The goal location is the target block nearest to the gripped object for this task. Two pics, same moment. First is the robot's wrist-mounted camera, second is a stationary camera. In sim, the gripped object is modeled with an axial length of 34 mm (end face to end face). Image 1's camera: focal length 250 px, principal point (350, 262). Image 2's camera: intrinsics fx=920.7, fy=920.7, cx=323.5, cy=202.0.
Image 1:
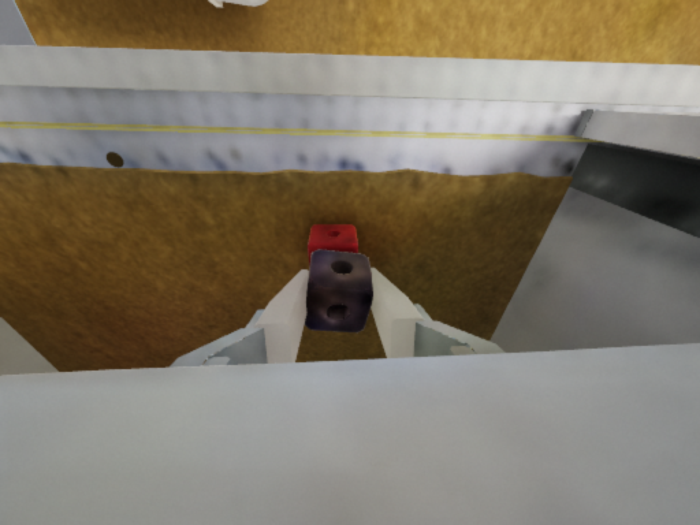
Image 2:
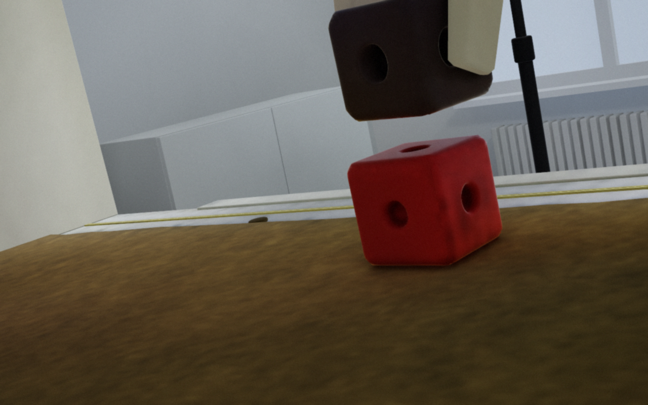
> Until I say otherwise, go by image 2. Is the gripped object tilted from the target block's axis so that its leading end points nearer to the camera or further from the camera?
Further

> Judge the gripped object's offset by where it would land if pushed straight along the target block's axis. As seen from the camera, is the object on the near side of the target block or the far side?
far

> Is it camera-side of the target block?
No.

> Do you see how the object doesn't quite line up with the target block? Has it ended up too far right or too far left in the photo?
It's ended up too far right.

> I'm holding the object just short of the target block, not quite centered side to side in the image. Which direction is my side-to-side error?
Rightward.

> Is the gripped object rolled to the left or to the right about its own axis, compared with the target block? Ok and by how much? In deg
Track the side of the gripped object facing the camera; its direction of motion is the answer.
8° left

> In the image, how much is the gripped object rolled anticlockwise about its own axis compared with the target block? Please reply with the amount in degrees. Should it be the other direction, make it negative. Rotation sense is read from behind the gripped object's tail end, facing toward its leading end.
-8

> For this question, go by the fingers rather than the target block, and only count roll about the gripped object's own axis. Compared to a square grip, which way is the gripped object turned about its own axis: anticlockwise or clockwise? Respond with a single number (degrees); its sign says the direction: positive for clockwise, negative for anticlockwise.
9
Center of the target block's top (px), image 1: (333, 266)
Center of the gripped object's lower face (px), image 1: (337, 272)
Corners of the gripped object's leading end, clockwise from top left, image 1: (312, 247), (368, 253), (358, 293), (308, 289)
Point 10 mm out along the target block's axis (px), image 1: (333, 275)
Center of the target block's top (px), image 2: (415, 147)
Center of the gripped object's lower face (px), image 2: (421, 107)
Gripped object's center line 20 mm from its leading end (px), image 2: (408, 43)
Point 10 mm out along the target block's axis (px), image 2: (409, 116)
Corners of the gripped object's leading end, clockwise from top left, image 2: (346, 124), (417, 99), (497, 91), (426, 117)
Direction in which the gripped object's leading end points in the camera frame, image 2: [0.22, 0.96, 0.20]
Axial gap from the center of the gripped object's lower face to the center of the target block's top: 11.7 mm
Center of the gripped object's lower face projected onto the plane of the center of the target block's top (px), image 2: (428, 144)
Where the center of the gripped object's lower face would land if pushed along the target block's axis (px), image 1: (336, 262)
